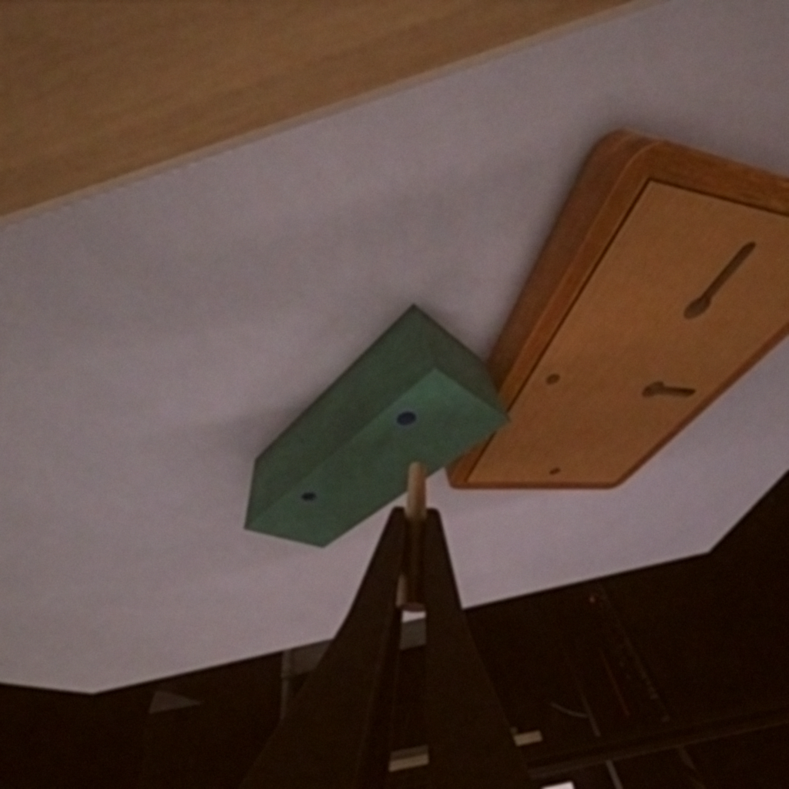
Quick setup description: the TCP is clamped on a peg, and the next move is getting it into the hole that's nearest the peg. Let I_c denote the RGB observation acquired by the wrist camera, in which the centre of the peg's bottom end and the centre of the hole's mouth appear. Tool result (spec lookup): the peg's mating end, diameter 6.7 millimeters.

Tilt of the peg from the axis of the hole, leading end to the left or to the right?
Right
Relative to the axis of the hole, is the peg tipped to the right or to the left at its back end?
Left
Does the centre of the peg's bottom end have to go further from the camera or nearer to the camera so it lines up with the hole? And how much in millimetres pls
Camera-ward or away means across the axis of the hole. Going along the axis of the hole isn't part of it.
0.2 mm nearer
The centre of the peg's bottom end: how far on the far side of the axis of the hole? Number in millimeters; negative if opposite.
0.2
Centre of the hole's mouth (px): (406, 418)
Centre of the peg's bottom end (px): (417, 466)
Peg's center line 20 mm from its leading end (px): (415, 526)
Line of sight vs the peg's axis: 57 deg
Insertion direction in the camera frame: [-0.14, -0.69, 0.71]
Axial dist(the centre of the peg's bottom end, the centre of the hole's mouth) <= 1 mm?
No
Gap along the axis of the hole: 20.9 mm
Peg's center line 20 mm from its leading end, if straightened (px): (430, 525)
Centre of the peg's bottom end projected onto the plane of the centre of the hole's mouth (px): (407, 418)
